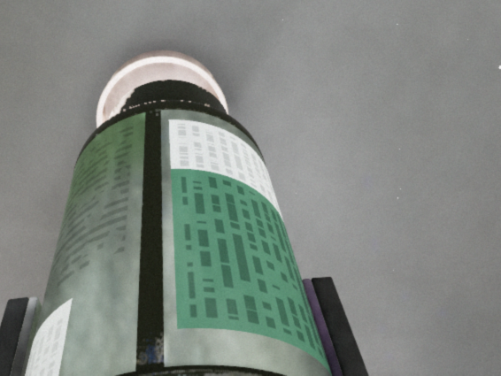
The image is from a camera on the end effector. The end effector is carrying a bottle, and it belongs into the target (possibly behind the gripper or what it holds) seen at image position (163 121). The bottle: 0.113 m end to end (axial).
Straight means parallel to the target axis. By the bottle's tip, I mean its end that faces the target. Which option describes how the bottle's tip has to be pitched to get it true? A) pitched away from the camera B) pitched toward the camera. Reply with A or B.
A
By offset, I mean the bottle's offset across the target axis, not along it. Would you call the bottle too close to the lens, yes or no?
No
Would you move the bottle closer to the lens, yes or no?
Yes
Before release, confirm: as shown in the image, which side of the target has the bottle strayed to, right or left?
Right
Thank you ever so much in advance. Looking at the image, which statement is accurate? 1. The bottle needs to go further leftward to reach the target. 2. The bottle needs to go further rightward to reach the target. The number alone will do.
1
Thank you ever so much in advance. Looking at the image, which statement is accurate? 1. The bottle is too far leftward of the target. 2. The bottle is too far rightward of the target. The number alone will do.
2
